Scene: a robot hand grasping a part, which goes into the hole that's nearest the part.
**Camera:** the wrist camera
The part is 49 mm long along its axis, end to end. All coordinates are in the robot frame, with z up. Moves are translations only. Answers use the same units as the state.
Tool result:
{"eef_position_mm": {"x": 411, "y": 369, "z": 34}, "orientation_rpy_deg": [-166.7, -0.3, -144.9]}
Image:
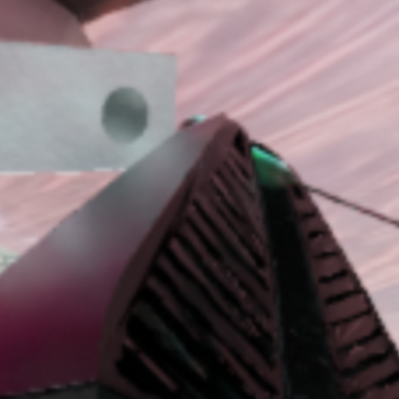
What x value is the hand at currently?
411 mm
